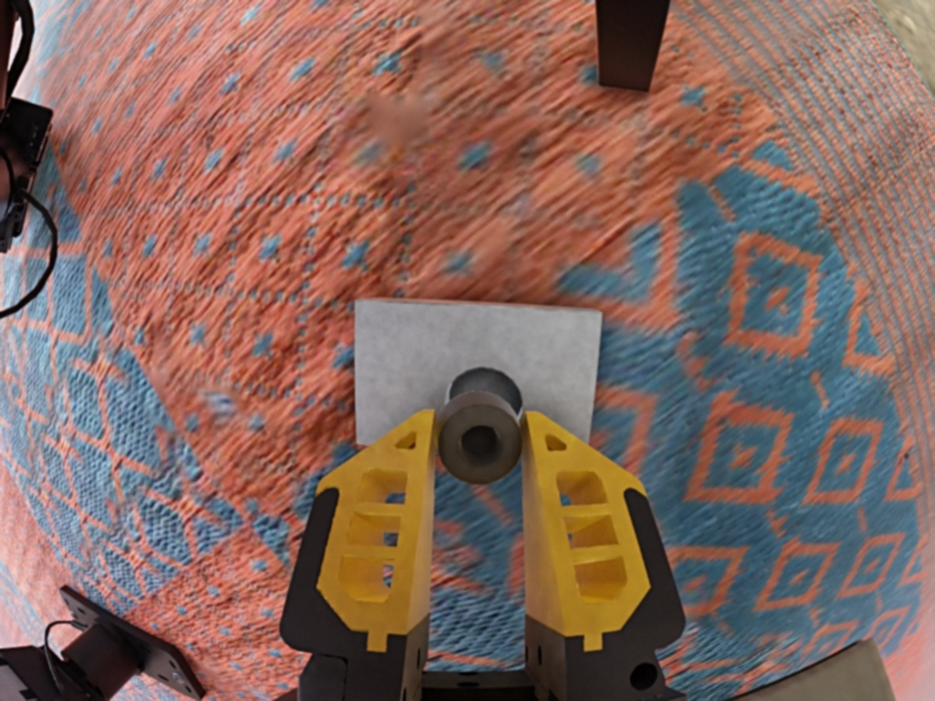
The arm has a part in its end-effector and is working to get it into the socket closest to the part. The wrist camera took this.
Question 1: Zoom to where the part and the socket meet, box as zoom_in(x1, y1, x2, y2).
zoom_in(350, 340, 540, 530)
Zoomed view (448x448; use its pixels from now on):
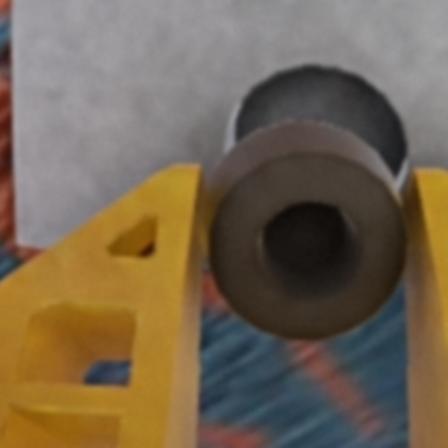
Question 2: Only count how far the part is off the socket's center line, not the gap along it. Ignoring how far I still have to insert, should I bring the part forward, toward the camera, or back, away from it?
I should bring it forward.
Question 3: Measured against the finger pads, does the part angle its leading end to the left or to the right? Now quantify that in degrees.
3.4° left
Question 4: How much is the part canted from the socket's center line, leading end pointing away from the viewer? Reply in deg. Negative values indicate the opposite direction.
6.2
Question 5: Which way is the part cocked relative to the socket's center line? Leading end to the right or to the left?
left
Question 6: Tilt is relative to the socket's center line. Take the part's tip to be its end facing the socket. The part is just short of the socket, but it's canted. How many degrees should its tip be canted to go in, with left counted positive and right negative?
-9.8°
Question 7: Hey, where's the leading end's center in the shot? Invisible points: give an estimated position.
[299, 216]
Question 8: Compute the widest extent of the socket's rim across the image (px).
185
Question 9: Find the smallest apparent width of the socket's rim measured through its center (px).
174
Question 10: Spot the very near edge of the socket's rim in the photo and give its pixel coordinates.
[342, 68]
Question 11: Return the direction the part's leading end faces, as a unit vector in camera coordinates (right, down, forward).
[-0.06, -0.11, 0.99]
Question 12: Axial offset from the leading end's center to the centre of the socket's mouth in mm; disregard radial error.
18 mm
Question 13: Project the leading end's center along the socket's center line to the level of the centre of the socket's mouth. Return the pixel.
[313, 174]
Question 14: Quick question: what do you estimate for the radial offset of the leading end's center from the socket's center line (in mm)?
3
